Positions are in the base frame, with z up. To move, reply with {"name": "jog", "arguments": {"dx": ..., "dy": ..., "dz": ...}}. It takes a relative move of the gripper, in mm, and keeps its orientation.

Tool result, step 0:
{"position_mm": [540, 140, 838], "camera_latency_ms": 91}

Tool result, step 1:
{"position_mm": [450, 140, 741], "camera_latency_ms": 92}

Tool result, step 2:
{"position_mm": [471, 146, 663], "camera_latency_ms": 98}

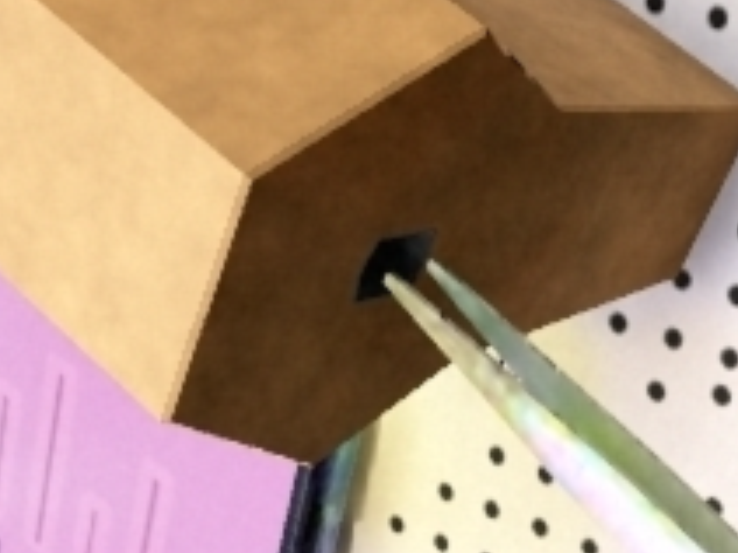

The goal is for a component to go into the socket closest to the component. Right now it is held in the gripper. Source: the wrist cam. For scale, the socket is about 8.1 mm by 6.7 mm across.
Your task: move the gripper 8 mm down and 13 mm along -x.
{"name": "jog", "arguments": {"dx": -13, "dy": 0, "dz": -8}}

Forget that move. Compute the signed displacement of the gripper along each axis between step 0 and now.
[-69, 6, -175]

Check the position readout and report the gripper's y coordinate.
146 mm
